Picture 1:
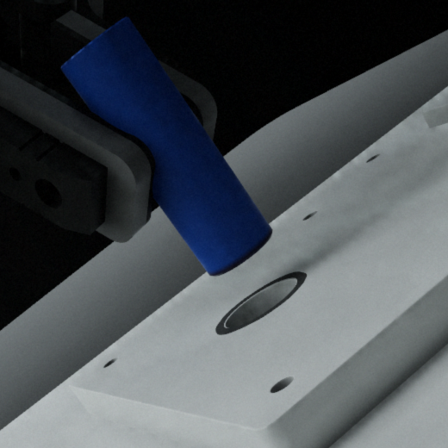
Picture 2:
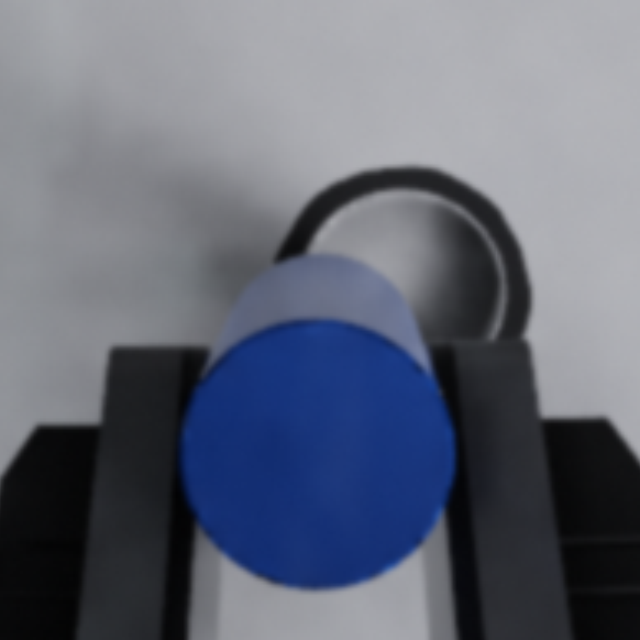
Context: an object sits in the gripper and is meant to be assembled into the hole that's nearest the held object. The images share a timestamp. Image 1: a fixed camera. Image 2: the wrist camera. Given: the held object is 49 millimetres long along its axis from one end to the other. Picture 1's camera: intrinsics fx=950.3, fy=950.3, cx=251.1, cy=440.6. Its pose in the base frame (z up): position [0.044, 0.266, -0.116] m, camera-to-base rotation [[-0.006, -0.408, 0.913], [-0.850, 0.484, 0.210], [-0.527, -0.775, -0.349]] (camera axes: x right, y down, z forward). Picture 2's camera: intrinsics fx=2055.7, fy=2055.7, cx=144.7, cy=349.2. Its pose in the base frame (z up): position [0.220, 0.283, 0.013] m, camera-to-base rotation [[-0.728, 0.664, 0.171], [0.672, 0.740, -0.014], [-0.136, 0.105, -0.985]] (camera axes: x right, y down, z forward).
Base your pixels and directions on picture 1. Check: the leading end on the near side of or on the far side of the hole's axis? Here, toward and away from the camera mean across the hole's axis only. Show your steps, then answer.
Leading end at (241, 254), hole at (260, 302)
Gap along the axis ≈ 9.0 mm
Pushed straight in, it lands at (264, 290)
Its miss has a component of 8.3 px to the far side
Scale that way ≈ 1.14 px/mm
Offset = 8.3 / 1.14 = 7.3 mm
Answer: far side
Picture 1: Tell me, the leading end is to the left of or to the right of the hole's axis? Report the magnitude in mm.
right, 2.2 mm
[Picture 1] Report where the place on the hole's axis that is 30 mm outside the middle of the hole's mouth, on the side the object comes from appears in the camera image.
(178, 173)
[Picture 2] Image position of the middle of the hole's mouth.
(400, 292)
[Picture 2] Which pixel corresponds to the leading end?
(320, 350)
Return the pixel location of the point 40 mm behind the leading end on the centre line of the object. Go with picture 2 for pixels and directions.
(317, 431)
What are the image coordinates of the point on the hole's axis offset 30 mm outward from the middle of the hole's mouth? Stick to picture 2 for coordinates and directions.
(394, 324)
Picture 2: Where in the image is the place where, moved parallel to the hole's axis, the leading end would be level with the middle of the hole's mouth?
(326, 339)
